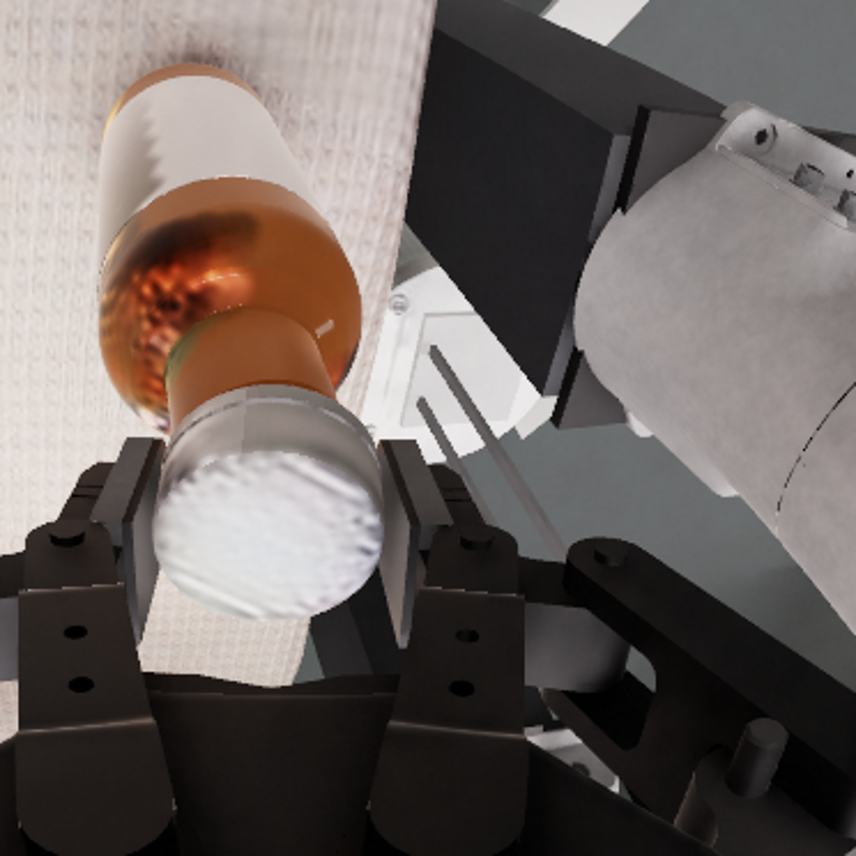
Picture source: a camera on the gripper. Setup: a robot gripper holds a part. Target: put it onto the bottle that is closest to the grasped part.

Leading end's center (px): x=271, y=477
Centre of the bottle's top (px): x=263, y=451
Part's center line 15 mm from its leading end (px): x=271, y=529
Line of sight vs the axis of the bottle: 42°
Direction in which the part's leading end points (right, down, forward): [0.01, -0.43, 0.90]
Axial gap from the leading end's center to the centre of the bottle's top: 7.7 mm
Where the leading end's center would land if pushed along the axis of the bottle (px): x=263, y=451
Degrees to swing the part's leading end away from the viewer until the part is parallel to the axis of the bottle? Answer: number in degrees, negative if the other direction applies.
-8
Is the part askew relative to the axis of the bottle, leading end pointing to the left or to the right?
Right
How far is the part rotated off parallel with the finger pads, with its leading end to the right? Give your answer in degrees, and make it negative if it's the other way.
0
